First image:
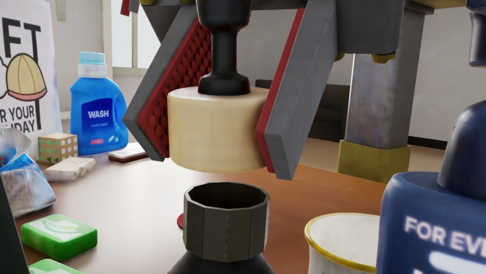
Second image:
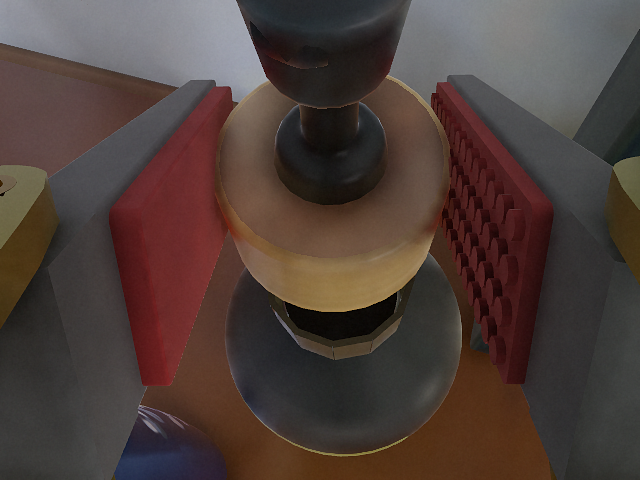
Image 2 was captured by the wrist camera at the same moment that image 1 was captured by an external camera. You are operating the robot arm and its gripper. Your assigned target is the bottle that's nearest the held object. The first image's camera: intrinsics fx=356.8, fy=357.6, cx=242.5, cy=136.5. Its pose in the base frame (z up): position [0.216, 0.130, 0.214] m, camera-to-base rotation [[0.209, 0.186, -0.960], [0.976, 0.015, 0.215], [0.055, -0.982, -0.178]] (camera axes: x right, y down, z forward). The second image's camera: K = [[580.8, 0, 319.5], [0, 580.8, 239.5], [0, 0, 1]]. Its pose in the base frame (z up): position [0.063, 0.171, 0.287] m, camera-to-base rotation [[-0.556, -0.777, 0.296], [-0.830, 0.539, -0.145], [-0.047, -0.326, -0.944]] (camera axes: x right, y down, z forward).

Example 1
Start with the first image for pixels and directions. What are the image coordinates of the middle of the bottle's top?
(227, 194)

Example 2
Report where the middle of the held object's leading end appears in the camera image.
(224, 155)

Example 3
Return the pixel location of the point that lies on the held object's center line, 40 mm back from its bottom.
(224, 35)

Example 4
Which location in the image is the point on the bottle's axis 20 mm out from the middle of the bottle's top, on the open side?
(230, 140)

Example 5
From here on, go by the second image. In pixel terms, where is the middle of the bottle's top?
(338, 271)

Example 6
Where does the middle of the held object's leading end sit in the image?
(333, 218)

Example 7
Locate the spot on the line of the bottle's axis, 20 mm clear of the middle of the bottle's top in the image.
(336, 240)

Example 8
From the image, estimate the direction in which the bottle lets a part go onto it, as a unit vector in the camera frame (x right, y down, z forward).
[0.05, 0.33, 0.94]

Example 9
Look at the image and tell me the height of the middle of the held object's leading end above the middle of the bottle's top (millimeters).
15.8 mm

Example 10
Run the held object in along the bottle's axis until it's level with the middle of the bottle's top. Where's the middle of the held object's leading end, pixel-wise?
(335, 245)

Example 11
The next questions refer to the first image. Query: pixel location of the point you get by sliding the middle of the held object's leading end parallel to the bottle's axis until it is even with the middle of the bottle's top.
(222, 199)

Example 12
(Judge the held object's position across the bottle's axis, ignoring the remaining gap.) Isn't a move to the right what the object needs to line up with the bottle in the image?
Yes

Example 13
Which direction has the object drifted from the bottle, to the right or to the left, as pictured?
It has drifted to the left.

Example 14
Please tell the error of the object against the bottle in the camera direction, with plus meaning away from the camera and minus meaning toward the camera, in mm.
-5.6 mm

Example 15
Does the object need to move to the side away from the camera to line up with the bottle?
Yes

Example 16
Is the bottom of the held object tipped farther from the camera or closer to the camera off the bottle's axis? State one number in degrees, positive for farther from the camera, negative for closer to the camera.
5
